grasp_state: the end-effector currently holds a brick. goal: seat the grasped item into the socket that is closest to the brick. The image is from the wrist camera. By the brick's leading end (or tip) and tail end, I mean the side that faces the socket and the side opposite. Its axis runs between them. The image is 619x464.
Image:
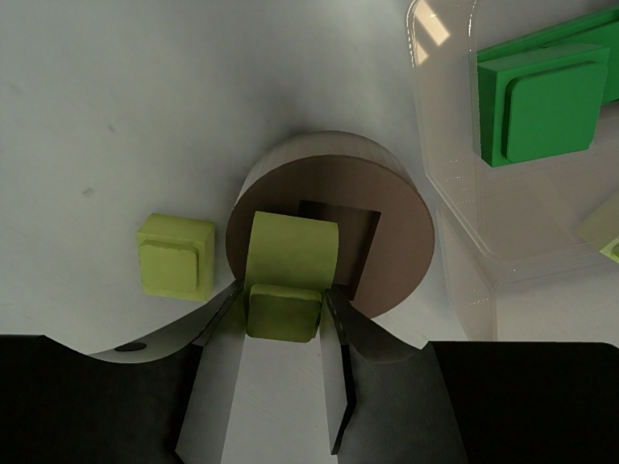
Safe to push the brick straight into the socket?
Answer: No. Swing the brick's tail end 4.4° towards the camera, pivoting on its leading end. Move the brick 17.4 mm right and 1.9 mm towards the camera. Then guide it straight in.
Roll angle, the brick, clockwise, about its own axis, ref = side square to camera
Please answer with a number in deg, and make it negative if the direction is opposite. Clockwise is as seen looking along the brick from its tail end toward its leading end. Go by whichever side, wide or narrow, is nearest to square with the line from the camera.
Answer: 5.4
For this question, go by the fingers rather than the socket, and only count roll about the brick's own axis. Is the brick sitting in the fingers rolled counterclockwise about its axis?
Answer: No
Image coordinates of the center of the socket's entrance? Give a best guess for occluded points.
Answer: (329, 255)
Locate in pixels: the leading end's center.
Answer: (288, 262)
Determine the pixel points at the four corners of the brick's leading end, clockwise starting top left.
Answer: (255, 210), (337, 222), (314, 304), (246, 296)
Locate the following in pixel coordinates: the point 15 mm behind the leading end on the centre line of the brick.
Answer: (286, 288)
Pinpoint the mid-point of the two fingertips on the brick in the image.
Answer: (284, 274)
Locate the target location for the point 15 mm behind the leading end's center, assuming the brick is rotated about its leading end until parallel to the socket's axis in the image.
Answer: (285, 286)
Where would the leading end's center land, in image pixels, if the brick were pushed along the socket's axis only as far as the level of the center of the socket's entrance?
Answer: (288, 257)
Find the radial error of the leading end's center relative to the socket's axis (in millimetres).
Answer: 17.5
